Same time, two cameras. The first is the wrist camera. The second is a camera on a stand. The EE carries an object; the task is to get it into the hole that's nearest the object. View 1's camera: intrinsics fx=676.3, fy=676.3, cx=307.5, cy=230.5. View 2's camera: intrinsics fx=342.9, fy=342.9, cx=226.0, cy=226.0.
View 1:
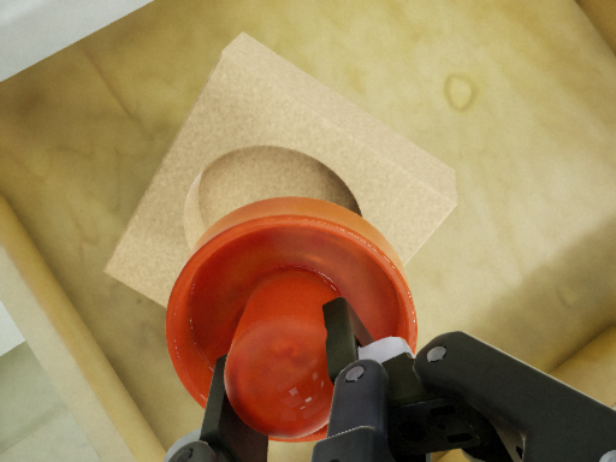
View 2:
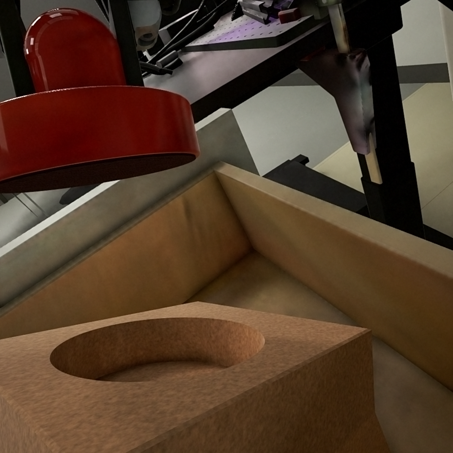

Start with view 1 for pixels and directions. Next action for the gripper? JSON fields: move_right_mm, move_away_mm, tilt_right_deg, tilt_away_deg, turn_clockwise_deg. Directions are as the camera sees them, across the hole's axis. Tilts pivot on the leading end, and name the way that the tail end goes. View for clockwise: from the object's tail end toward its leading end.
{"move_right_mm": -16.4, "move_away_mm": 13.6, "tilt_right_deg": -4, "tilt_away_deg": 12, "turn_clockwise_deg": 0}
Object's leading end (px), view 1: [293, 307]
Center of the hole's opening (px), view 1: [272, 231]
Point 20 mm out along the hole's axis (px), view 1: [262, 256]
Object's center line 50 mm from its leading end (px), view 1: [284, 391]
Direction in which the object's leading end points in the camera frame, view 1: [0.02, -0.32, 0.95]
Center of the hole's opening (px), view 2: [163, 340]
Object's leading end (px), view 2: [102, 175]
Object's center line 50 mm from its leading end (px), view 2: [70, 35]
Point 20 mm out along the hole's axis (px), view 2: [162, 286]
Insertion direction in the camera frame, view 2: [0.02, 1.00, -0.04]
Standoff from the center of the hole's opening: 62 mm
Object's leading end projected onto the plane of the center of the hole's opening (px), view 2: [103, 344]
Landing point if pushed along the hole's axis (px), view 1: [320, 218]
